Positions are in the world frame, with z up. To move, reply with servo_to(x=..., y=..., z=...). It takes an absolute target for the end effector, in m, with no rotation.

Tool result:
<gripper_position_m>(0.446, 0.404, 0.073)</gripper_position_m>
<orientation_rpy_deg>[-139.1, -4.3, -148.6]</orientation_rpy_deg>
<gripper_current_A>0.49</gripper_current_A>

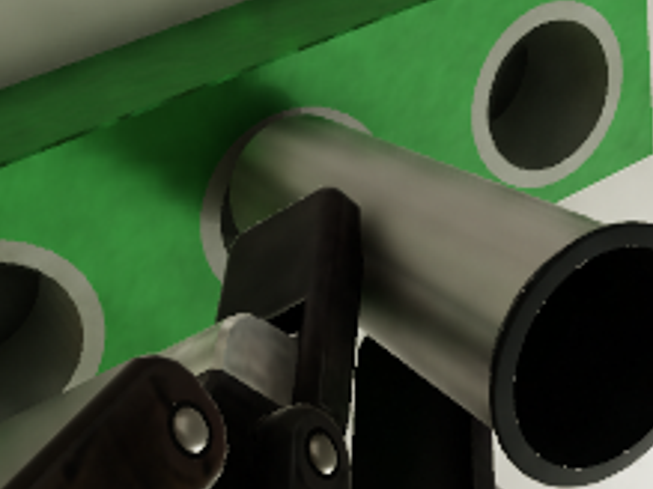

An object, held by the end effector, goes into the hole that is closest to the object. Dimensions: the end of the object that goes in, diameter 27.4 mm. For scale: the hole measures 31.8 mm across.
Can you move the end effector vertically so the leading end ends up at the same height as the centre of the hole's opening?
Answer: servo_to(x=0.446, y=0.404, z=0.068)

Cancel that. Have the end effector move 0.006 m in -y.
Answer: servo_to(x=0.446, y=0.398, z=0.073)
